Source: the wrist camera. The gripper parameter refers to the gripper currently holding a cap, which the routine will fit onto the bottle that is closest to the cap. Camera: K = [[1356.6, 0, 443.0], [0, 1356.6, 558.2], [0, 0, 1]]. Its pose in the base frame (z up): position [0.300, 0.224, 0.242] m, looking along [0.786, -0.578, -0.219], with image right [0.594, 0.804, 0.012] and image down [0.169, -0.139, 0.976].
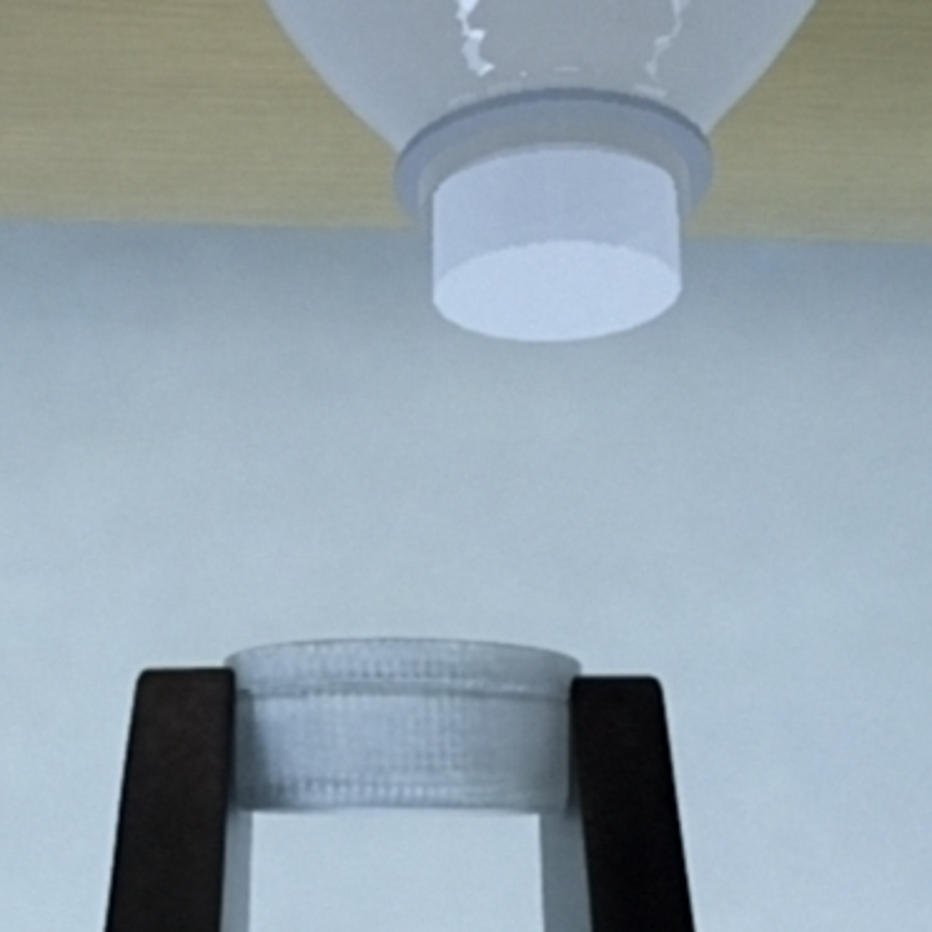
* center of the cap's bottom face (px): (403, 663)
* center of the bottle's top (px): (556, 296)
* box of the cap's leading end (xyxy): [222, 637, 582, 684]
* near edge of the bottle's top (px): (562, 241)
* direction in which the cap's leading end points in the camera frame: [0.00, -0.98, 0.21]
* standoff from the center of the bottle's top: 34.4 mm
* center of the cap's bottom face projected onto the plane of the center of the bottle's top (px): (401, 259)
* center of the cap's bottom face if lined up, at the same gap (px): (568, 675)
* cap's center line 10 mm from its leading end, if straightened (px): (403, 792)
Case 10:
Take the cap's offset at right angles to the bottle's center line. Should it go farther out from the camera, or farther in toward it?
Farther out from the camera, 8.5 mm.
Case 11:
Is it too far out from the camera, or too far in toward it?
Too far in toward the camera, 8.5 mm.
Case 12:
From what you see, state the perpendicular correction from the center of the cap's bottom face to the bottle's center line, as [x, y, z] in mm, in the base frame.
[14.6, 6.3, 0.0]
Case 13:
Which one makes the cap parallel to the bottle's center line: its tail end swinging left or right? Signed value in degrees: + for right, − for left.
1
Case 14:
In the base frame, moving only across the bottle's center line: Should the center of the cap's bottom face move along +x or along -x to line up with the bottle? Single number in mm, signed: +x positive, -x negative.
14.6
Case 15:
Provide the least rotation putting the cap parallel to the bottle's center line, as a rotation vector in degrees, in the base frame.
[-1, 0, 0]
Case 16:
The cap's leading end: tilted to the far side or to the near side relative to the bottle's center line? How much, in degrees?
near side, 1 degree
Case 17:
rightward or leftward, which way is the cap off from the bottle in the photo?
leftward
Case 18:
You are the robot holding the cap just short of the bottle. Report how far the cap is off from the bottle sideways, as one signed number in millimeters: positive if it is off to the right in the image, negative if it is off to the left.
-13.4 mm
